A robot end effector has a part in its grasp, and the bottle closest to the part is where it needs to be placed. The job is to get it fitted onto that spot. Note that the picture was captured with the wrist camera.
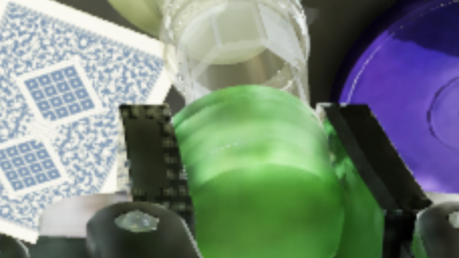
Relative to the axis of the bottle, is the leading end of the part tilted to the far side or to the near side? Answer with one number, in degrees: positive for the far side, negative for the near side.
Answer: -8
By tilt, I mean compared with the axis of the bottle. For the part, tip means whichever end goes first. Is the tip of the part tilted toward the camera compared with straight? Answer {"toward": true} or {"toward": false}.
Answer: {"toward": true}
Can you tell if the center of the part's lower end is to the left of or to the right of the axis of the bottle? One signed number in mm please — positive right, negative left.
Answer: -3
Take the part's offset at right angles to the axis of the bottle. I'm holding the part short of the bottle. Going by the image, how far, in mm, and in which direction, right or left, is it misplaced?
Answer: 3 mm, left
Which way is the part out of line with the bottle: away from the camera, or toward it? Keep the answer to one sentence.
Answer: It is out of line away from the camera.
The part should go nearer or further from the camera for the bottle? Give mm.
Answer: Nearer, 4 mm.
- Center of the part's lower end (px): (240, 150)
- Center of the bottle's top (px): (246, 94)
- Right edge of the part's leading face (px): (324, 132)
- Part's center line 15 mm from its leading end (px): (255, 220)
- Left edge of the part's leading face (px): (158, 168)
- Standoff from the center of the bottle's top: 9 mm
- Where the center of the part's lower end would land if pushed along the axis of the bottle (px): (233, 118)
